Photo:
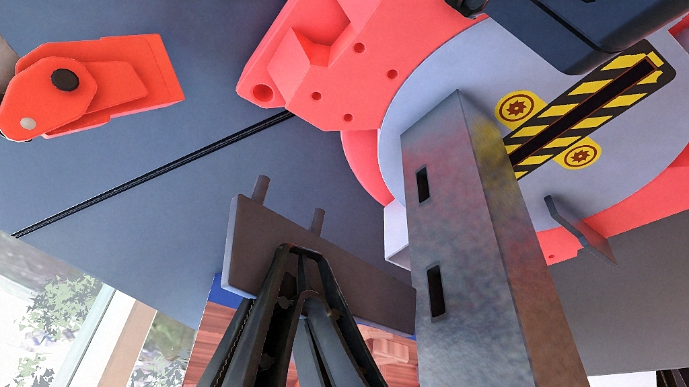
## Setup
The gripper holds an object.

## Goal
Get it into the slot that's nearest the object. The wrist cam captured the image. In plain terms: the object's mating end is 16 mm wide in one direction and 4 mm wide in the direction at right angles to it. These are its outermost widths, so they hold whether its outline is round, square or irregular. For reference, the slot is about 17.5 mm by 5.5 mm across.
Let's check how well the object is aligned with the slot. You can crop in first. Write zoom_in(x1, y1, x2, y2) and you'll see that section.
zoom_in(220, 147, 460, 387)
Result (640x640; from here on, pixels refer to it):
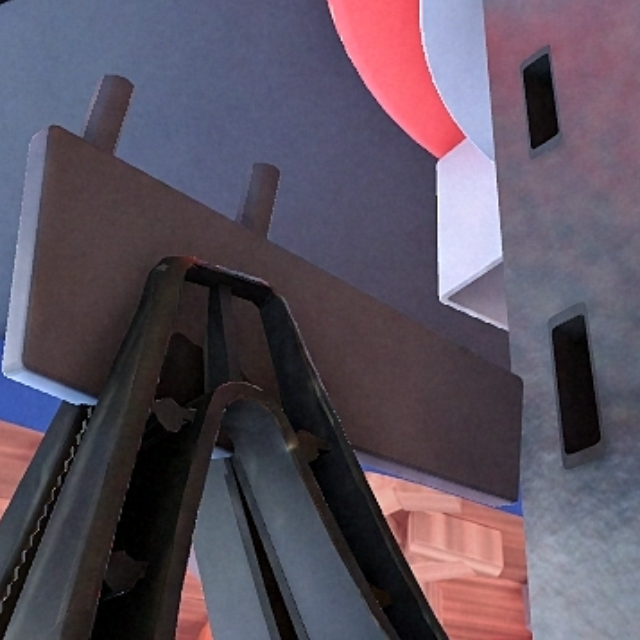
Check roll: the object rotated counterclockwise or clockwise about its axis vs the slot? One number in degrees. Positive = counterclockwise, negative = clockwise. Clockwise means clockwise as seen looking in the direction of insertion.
-9.2
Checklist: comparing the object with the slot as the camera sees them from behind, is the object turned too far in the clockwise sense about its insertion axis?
Yes
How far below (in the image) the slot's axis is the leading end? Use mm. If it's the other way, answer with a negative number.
9.8
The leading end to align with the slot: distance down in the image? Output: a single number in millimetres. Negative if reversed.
-9.8
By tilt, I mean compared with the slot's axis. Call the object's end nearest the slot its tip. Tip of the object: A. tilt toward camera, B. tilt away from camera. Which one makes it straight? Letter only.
A
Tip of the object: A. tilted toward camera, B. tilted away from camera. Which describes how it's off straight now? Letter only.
B
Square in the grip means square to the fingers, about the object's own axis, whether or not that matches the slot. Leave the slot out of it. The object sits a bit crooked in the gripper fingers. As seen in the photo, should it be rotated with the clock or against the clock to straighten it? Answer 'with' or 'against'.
against
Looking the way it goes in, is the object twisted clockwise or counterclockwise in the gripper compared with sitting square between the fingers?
It's twisted clockwise in the gripper.
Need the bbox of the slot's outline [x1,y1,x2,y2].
[551, 312, 601, 456]
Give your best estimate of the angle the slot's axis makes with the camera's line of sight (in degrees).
45.5°
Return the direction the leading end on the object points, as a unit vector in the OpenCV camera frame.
[0.74, 0.46, 0.49]
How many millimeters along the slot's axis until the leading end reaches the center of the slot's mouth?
6.0 mm
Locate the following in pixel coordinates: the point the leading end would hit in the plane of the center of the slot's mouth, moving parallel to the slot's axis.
(545, 458)
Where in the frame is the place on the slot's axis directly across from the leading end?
(541, 364)
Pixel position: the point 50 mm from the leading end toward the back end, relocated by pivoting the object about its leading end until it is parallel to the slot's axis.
(153, 278)
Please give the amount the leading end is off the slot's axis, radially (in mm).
9.8 mm
